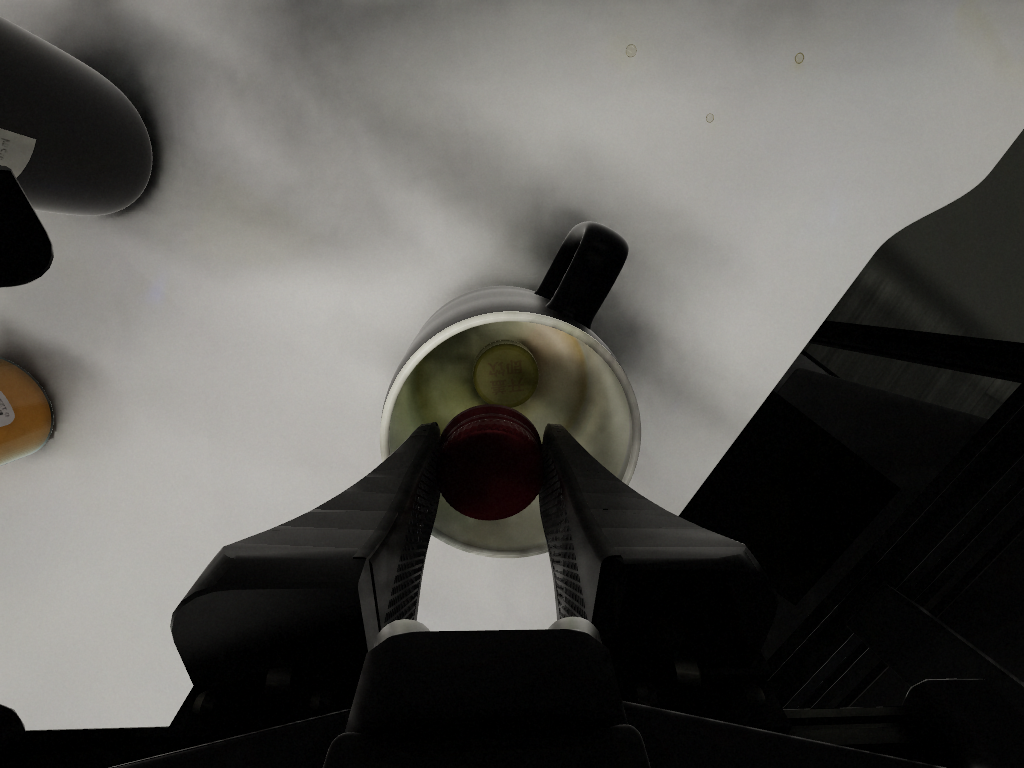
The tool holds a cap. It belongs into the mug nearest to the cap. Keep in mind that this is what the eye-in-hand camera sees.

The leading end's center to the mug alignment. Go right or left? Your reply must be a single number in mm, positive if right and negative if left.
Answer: 7.1

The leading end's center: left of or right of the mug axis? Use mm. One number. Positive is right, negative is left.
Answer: -7.1

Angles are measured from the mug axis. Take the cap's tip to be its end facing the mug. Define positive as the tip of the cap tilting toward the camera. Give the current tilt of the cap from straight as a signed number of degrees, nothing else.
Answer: 5

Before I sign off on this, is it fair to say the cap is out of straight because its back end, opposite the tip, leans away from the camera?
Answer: Yes

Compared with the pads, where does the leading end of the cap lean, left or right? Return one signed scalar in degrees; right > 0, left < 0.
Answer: -1

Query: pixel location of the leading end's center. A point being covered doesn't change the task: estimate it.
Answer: x=490, y=452

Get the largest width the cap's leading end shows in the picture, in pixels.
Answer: 104 px

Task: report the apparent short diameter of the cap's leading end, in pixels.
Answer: 92 px

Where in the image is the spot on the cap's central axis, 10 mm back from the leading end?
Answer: x=490, y=470

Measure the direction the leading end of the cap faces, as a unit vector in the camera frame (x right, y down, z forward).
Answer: [-0.06, -0.32, 0.95]

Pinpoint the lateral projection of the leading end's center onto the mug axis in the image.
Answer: x=514, y=451

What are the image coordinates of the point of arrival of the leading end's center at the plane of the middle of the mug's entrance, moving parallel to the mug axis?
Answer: x=490, y=445

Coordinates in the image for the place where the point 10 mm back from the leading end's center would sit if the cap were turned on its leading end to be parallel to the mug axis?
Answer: x=490, y=467
